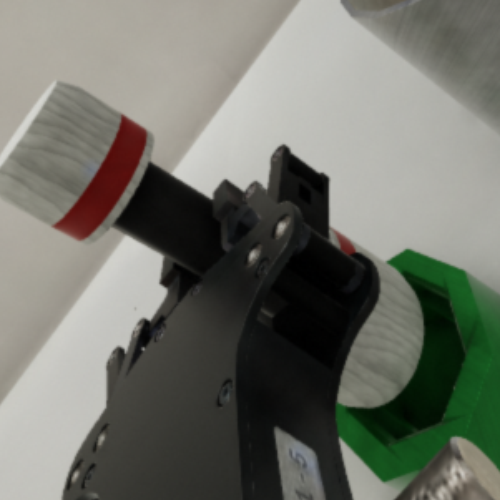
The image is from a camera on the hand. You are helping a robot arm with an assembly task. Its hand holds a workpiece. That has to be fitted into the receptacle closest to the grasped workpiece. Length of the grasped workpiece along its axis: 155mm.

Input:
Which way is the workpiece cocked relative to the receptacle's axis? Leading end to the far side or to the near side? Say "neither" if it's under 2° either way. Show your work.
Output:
Leading end at [372, 335]
50 mm back along its center line: [276, 278]
If it were straight, that would be at [275, 277]
The difference has a component of 1.3 px to the near side
At about 1.53 px/mm, that's 1.3 / 1.53 = 0.8 mm
Its back end leans asin(0.8 / 50) = 1° that way, so its leading end points to the far side
So: neither

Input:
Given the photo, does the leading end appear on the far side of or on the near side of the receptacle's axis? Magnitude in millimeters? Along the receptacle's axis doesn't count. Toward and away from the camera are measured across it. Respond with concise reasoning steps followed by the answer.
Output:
Leading end at [372, 335], receptacle at [396, 350]
Gap along the axis ≈ 9.6 mm
Pushed straight in, it lands at [390, 345]
Its miss has a component of 7.3 px to the far side
Scale that way ≈ 2.03 px/mm
Offset = 7.3 / 2.03 = 3.6 mm
So: 3.6 mm to the far side
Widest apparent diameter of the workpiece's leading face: 138 px
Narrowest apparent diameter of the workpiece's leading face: 95 px
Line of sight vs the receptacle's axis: 46°
